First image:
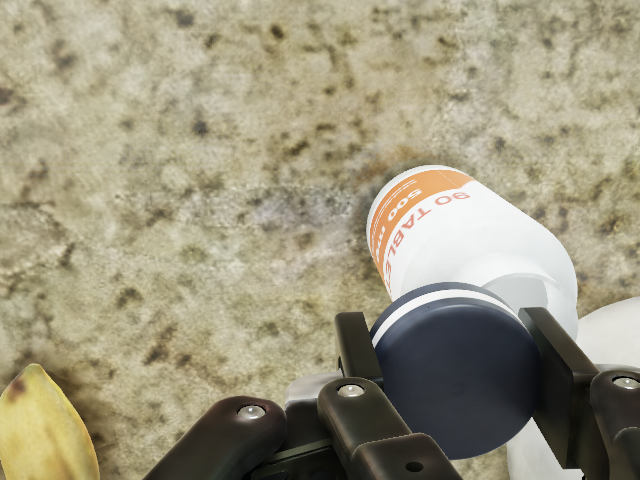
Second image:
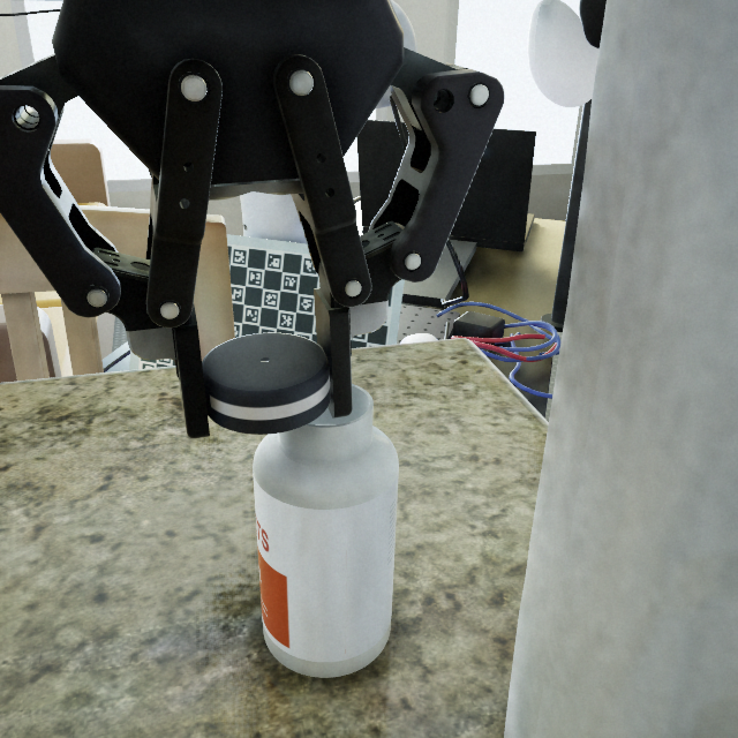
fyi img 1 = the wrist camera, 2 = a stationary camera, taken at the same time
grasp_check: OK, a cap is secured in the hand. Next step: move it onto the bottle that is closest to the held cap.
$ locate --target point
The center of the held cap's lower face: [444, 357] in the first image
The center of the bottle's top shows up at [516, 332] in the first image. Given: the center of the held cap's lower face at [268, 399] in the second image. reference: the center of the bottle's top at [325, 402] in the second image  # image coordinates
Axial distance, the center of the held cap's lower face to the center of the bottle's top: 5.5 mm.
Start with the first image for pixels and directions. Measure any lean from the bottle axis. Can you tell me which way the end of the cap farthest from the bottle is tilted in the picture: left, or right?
Left
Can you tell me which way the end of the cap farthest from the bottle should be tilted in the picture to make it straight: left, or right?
Right
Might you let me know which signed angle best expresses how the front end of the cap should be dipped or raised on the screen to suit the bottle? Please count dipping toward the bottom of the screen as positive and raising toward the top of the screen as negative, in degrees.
+2°
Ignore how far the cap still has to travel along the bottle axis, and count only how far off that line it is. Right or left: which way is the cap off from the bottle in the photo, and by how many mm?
Left, 19 mm
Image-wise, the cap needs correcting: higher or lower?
Higher
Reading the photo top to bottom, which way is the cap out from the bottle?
Toward the bottom
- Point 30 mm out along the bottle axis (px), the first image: [565, 389]
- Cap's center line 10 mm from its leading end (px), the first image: [453, 377]
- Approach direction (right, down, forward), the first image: [-0.06, -0.27, 0.96]
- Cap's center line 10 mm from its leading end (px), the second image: [266, 372]
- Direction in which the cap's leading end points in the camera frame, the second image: [0.00, 0.87, 0.49]
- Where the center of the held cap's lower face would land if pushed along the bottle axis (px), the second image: [268, 414]
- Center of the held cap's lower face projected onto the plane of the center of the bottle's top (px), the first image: [439, 347]
